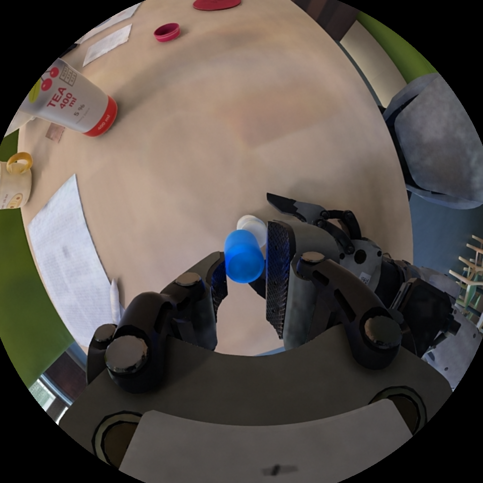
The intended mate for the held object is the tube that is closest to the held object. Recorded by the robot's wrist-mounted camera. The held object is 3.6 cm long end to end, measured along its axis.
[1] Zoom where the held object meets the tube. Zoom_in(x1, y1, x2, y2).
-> zoom_in(190, 190, 300, 300)
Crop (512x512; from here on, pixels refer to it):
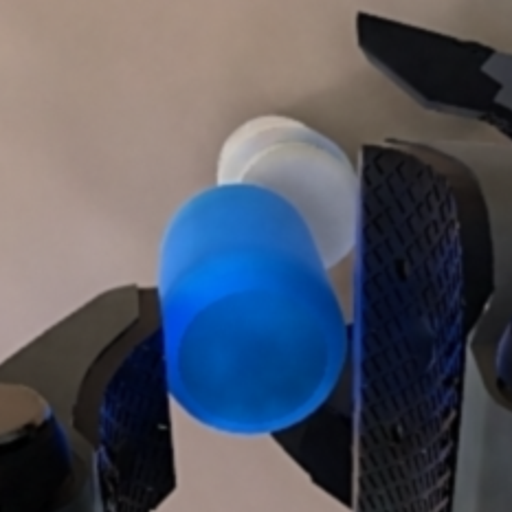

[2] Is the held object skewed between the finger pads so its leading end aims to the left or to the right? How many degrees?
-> left, 1.4°

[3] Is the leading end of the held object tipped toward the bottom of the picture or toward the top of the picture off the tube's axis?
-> up

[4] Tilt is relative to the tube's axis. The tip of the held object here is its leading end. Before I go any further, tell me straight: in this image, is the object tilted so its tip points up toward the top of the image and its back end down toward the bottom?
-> Yes

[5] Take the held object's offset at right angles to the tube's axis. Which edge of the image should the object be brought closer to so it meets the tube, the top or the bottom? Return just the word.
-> top

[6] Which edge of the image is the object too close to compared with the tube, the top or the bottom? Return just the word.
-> bottom
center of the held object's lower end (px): [237, 257]
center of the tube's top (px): [300, 213]
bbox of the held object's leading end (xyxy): [160, 183, 313, 327]
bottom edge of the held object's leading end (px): [236, 327]
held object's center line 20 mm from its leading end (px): [245, 306]
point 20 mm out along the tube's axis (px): [315, 236]
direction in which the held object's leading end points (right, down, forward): [-0.05, -0.32, 0.95]
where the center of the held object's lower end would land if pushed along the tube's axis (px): [236, 250]
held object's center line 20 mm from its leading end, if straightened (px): [242, 289]
